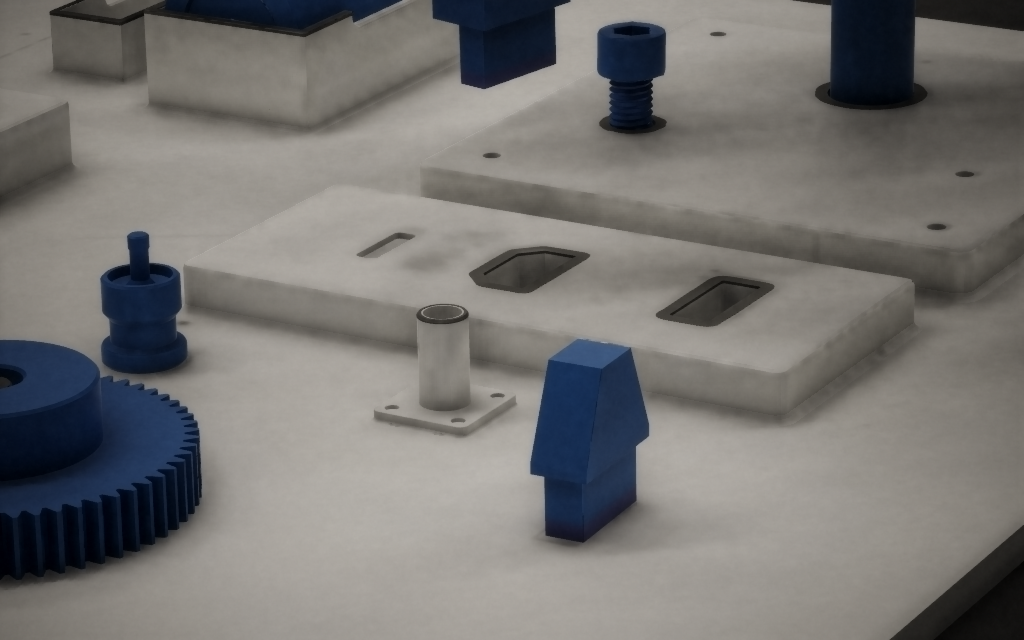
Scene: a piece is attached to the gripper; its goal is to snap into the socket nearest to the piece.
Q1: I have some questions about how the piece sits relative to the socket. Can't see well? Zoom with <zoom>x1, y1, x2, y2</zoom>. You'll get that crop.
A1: <zoom>290, 0, 800, 510</zoom>
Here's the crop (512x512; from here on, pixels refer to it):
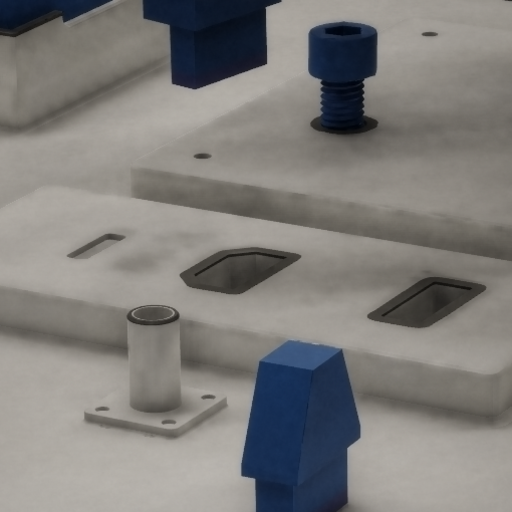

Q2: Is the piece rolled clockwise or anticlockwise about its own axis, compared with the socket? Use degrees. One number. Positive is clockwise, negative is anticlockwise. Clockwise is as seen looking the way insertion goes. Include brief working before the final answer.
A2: Across its bottom, its midline runs from (197, 68) to (231, 77)
Matched to the socket, that would run from (194, 69) to (235, 76)
So it's rolled about 14° clockwise
Final answer: 14

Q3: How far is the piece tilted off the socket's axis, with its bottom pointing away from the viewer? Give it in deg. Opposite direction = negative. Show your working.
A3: Bottom at (214, 73)
10 mm back along its center line: (213, 16)
If it were straight, that would be at (213, 15)
The difference has a component of 0.4 px toward the viewer
At about 1.63 px/mm, that's 0.4 / 1.63 = 0.2 mm
Its upper end leans asin(0.2 / 10) = 1° that way, so its bottom points away from the viewer
Final answer: 1

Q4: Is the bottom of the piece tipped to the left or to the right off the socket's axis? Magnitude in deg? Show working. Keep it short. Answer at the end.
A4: Bottom at (214, 73)
10 mm back along its center line: (213, 16)
If it were straight, that would be at (213, 15)
The difference has a component of 0.2 px to the left
At about 5.98 px/mm, that's 0.2 / 5.98 = 0.0 mm
Its upper end leans asin(0.0 / 10) = 0° that way
Final answer: 0 degrees

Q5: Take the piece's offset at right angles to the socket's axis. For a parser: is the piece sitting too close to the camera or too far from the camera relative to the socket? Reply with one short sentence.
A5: It is too far from the camera.

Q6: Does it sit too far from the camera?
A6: Yes.

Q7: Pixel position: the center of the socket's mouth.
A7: (235, 268)

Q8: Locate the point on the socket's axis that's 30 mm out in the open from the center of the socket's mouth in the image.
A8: (232, 100)

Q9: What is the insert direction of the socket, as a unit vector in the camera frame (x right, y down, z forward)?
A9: [0.02, 0.94, 0.34]

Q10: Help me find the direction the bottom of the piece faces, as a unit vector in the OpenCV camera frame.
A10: [0.02, 0.93, 0.37]

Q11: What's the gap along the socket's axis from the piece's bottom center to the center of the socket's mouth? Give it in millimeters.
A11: 33.8 mm

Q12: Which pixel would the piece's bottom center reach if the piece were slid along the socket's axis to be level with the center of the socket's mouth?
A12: (218, 262)
